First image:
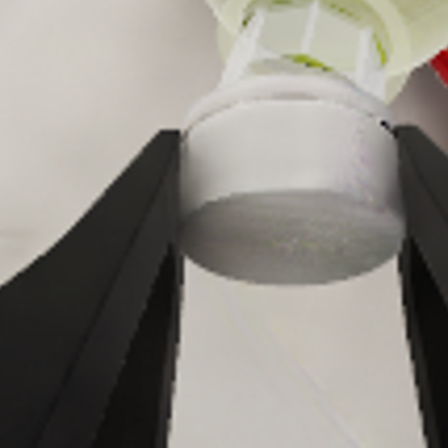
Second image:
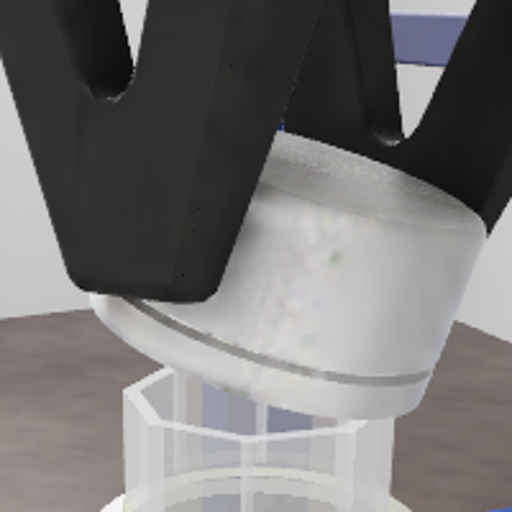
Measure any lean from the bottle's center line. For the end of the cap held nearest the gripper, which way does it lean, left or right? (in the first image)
right

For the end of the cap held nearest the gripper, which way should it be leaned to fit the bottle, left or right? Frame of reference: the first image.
left

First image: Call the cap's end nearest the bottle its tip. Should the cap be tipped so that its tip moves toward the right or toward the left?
Its tip should move toward the right.

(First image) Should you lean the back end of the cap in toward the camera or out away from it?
toward

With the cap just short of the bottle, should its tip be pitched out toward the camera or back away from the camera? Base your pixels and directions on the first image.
Back away from the camera

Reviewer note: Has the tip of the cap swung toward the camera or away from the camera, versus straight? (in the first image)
The tip has swung 12° toward the camera.
